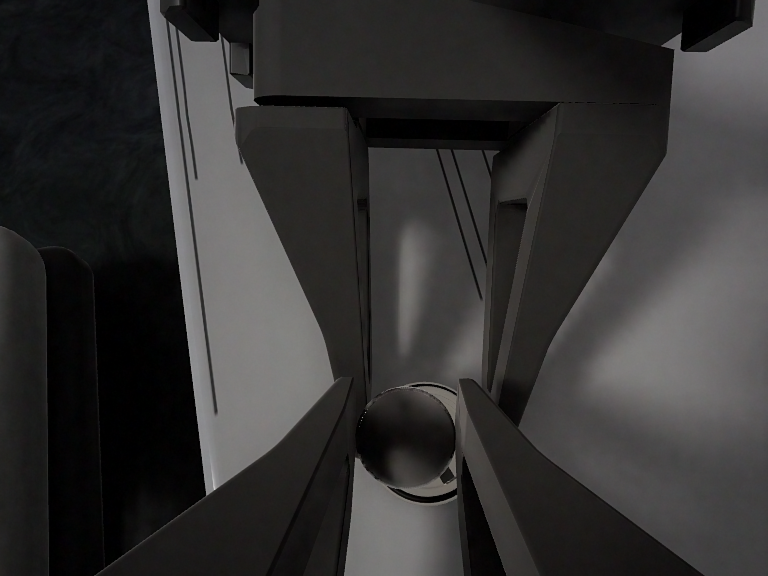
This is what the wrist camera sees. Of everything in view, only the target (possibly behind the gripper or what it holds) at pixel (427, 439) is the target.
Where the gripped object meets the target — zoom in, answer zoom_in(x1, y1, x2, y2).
zoom_in(270, 326, 520, 576)
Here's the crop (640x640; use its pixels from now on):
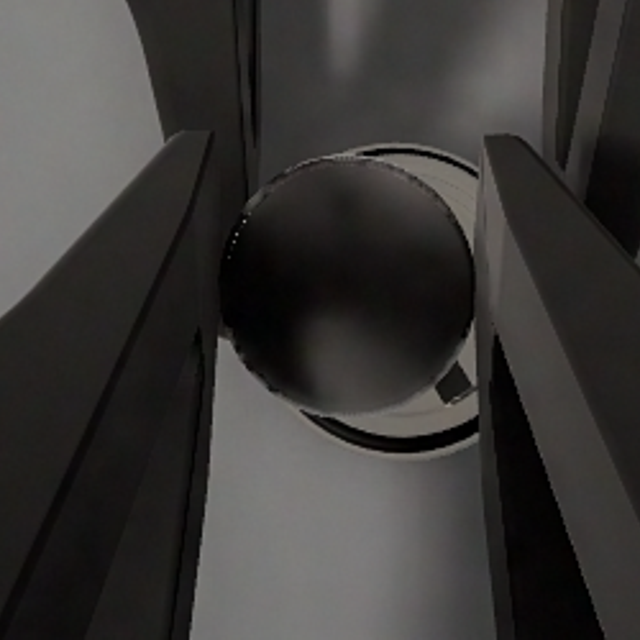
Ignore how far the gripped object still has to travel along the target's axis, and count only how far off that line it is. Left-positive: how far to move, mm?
-5.6 mm
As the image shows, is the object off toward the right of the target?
No
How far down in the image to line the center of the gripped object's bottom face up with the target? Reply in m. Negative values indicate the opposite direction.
-0.0011
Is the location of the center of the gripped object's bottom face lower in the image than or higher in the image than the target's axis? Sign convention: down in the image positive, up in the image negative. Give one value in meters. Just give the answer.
0.0011
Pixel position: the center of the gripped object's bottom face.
[347, 281]
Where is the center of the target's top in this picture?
[402, 290]
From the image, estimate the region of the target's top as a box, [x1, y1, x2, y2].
[265, 153, 540, 435]
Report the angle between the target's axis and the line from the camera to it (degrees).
6 degrees
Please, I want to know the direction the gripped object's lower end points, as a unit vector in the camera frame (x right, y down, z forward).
[0.03, 0.07, 1.00]
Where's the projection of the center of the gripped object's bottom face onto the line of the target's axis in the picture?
[418, 267]
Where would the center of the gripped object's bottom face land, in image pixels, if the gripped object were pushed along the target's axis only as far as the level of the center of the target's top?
[341, 302]
